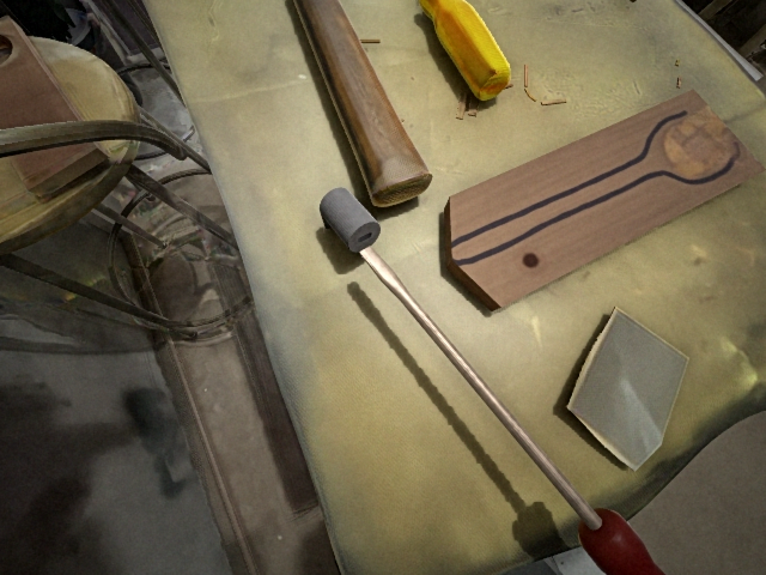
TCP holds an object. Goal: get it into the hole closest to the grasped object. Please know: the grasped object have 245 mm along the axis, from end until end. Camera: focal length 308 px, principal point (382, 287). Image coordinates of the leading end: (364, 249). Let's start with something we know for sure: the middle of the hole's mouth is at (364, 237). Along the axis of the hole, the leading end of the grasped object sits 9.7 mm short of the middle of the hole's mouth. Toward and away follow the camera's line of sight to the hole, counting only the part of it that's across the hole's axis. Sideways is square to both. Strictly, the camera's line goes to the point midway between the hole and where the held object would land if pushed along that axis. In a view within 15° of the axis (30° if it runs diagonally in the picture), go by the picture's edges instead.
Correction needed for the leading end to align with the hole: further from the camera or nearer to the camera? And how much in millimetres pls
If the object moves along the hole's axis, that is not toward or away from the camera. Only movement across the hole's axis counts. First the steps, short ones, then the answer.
Leading end at (364, 249), hole at (364, 237)
Gap along the axis ≈ 9.7 mm
Pushed straight in, it lands at (354, 237)
Its miss has a component of 6.9 px nearer to the camera
Scale that way ≈ 1.08 px/mm
Offset = 6.9 / 1.08 = 6.4 mm
=> Further, 6.4 mm
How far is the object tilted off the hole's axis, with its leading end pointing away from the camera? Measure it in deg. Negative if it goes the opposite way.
-11
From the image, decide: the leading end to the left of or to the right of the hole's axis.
Left
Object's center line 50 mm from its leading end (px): (429, 326)
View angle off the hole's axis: 56°
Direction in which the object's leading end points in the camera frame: [-0.62, -0.75, 0.23]
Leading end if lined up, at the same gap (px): (375, 249)
